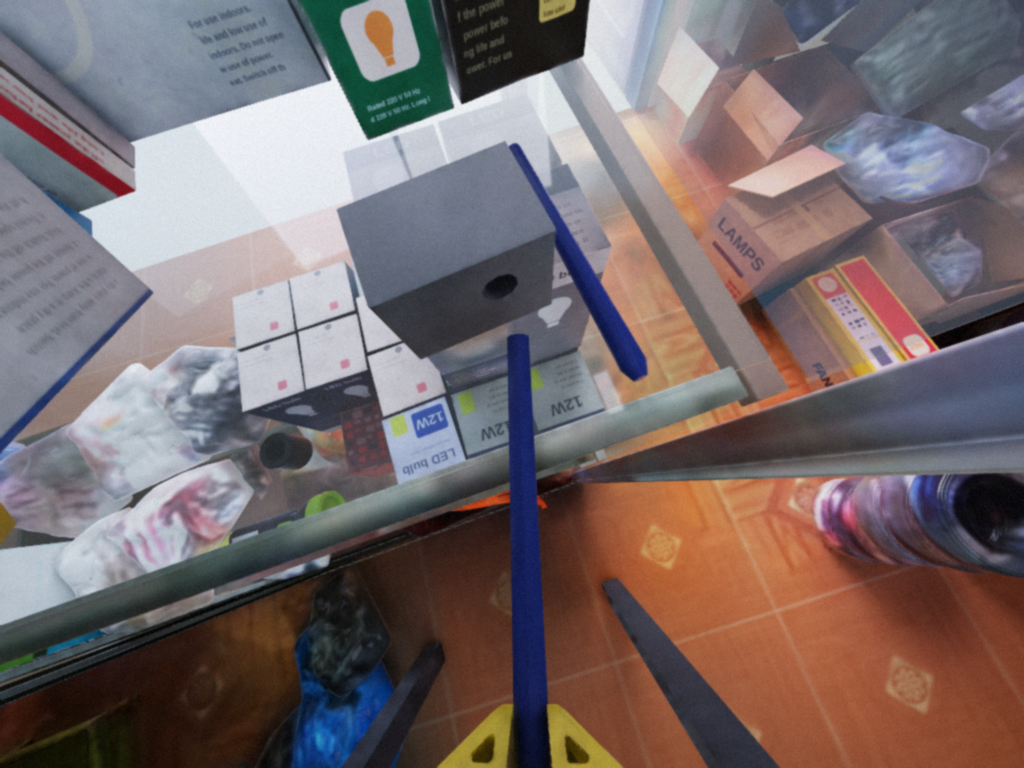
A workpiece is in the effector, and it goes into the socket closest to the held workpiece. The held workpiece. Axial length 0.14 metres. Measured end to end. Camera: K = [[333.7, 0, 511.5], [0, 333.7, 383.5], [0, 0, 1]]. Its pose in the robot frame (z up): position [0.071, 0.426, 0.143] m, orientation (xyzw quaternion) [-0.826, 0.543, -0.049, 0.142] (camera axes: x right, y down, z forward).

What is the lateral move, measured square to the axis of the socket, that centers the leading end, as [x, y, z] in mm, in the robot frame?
[1.0, -1.0, 3.6]
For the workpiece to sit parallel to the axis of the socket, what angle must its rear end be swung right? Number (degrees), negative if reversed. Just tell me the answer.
22.0
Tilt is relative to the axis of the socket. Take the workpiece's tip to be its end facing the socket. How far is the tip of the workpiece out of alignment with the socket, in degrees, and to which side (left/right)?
22.0 degrees, right
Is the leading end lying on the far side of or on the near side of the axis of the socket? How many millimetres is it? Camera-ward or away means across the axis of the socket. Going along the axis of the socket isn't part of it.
far side, 3.3 mm
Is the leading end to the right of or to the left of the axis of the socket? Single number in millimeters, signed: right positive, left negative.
-1.9
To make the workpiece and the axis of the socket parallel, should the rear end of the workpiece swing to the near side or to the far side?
near side
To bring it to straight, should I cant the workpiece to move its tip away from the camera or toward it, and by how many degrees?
Tip away from the camera, 1.8°
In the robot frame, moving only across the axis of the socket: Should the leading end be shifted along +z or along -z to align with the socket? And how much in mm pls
+z, 3.6 mm
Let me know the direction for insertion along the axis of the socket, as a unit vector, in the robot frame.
[0.68, 0.73, 0.00]
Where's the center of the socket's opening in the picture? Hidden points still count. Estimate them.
(500, 287)
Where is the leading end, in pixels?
(518, 337)
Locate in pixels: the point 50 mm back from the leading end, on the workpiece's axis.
(523, 484)
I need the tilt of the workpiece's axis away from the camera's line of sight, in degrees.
69.8°
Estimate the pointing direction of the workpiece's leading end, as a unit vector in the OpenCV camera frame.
[-0.03, -0.98, 0.21]
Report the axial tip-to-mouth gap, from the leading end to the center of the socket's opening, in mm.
19.3 mm
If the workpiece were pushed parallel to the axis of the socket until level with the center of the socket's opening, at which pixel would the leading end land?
(497, 294)
